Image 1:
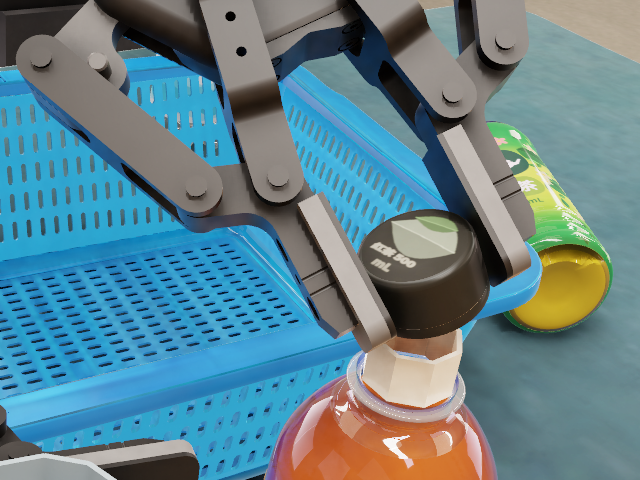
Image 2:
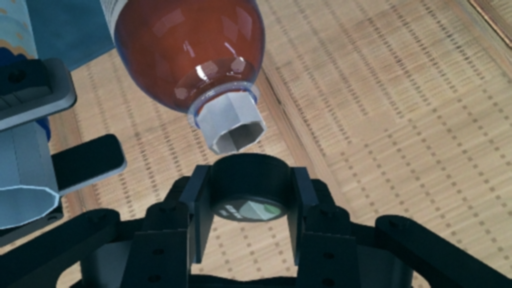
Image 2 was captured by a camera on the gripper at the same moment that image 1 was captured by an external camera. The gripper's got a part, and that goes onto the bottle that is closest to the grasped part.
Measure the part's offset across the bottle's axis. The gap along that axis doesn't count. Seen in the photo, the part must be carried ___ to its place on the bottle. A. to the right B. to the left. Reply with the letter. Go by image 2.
A
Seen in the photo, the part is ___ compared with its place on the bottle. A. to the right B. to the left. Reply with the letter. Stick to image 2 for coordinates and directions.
B
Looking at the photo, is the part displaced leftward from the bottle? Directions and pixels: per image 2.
Yes
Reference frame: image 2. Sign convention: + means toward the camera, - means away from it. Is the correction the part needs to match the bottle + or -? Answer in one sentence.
The correction is +.
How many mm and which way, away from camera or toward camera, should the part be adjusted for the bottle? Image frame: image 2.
2 mm toward the camera.
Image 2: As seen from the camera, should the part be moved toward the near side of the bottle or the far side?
near
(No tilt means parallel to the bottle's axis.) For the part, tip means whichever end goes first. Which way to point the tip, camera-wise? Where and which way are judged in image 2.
Toward the camera.
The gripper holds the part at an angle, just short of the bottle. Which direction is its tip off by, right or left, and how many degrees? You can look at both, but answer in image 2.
Right, 23 degrees
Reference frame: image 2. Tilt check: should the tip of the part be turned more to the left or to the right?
left
